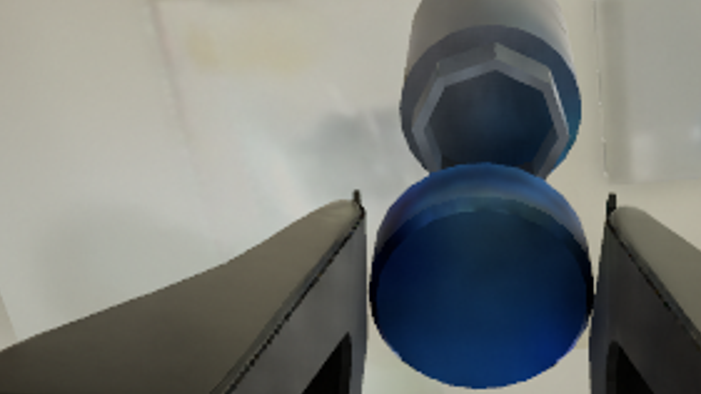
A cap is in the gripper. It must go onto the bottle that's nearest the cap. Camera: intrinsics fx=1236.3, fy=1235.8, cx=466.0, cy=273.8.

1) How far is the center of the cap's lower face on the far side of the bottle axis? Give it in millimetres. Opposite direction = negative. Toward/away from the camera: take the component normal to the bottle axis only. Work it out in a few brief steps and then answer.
Leading end at (480, 260), bottle at (491, 134)
Gap along the axis ≈ 20.7 mm
Pushed straight on, it lands at (480, 187)
Its miss has a component of 52.6 px further from the camera
Scale that way ≈ 6.86 px/mm
Offset = 52.6 / 6.86 = 7.7 mm
Answer: 7.7
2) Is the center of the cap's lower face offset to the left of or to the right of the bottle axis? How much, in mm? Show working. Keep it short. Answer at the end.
Leading end at (480, 260), bottle at (491, 134)
Gap along the axis ≈ 20.7 mm
Pushed straight on, it lands at (480, 187)
Its miss has a component of 11.5 px to the left
Scale that way ≈ 7.48 px/mm
Offset = 11.5 / 7.48 = 1.5 mm
Answer: left, 1.5 mm
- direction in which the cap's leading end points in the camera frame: [0.00, -0.51, 0.86]
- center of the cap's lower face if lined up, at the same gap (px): (492, 203)
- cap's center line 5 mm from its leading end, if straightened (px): (480, 280)
